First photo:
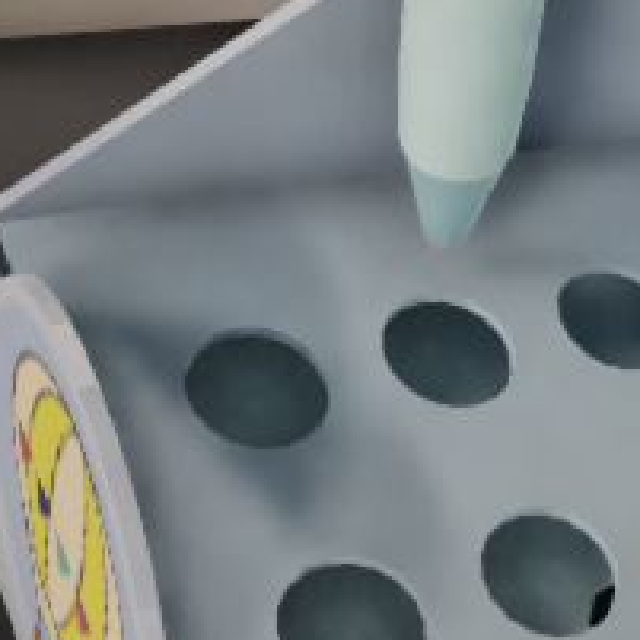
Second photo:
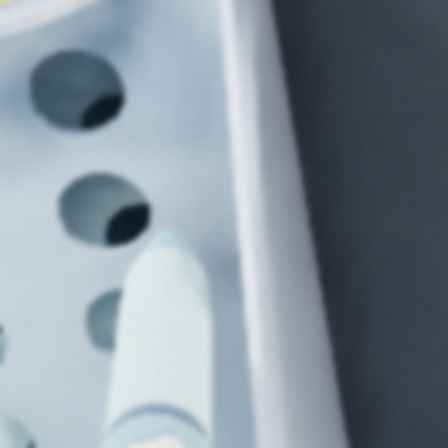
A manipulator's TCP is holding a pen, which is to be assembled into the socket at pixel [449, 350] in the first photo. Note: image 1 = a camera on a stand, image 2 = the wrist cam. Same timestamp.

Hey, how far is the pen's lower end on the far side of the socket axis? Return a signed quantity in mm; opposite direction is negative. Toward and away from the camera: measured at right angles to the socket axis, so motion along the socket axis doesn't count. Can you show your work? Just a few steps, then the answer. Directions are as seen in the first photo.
The first photo: leading end at x=443, y=248, socket at x=449, y=350
The second photo: leading end at x=169, y=233, socket at x=103, y=212
Let g be the gap along the axis, d the offset away from the first photo's camera, and s the offset to the right in the first photo
s ≈ -3.7 mm
In the first photo it looks 8.0 mm out along the axis: 0.62 g + 0.78 d + 0.02 s = 8.0
In the second photo it looks 8.3 mm across the axis (right is positive): 0.94 d - 0.34 s = 8.3
Solving: g = 3.6 mm, d = 7.5 mm
=> +7.5
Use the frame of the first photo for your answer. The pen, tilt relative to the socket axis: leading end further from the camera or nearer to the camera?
Further
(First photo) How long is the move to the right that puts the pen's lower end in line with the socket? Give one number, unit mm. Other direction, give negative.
+3.7
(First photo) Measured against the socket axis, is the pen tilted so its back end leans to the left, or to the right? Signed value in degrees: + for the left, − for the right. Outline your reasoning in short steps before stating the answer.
Leading end at x=443, y=248
20 mm back along its center line: x=464, y=81
If it were straight, that would be at x=504, y=88
The difference has a component of 39.6 px to the left
At about 13.08 px/mm, that's 39.6 / 13.08 = 3.0 mm
Its back end leans asin(3.0 / 20) = 9° that way, so its leading end points to the right
=> +9
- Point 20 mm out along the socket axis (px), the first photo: x=511, y=200
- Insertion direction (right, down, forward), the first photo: [-0.33, 0.54, 0.78]
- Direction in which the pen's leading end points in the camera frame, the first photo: [-0.18, 0.56, 0.81]
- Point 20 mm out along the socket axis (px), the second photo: x=87, y=307
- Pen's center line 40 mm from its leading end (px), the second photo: x=160, y=398
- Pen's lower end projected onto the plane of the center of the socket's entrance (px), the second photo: x=171, y=218
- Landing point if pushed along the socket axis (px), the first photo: x=433, y=272
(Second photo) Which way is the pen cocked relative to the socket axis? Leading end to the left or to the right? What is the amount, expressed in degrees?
Left, 1 degree
